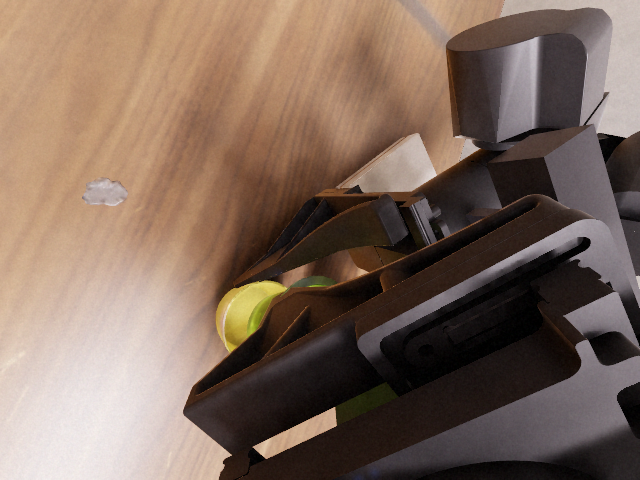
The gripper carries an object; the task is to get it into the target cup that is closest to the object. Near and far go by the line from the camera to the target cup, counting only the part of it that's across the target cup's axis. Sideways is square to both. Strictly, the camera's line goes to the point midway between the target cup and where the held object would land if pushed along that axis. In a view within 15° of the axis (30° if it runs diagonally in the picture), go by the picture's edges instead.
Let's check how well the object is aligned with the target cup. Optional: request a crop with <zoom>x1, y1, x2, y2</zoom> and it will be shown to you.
<zoom>190, 250, 360, 420</zoom>
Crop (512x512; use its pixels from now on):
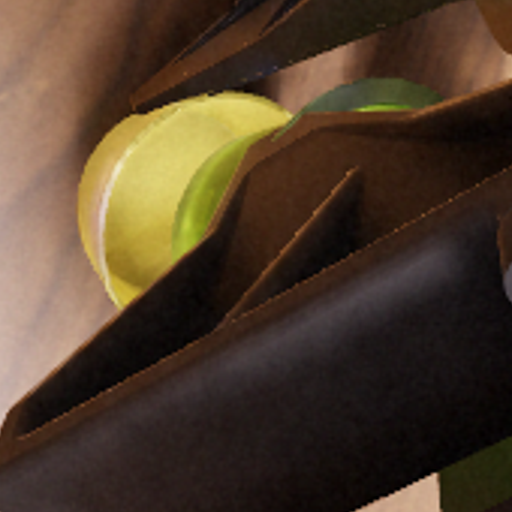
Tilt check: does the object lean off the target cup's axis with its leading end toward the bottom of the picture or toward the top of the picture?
down
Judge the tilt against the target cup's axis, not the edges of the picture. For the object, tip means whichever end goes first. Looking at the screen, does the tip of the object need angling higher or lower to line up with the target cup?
Higher
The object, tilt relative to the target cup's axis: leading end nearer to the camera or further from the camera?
nearer
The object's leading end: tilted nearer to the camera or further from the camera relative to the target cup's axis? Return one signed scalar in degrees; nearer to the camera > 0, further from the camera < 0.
4
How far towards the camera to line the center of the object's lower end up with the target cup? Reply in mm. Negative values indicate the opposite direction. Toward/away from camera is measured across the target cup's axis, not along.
-2.5
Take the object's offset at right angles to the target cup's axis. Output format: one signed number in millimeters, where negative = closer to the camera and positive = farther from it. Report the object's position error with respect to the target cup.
-2.5
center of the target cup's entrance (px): (223, 221)
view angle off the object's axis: 34°
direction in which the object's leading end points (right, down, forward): [-0.65, 0.11, 0.75]
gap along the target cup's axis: 22.2 mm
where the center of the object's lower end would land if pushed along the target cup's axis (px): (213, 216)
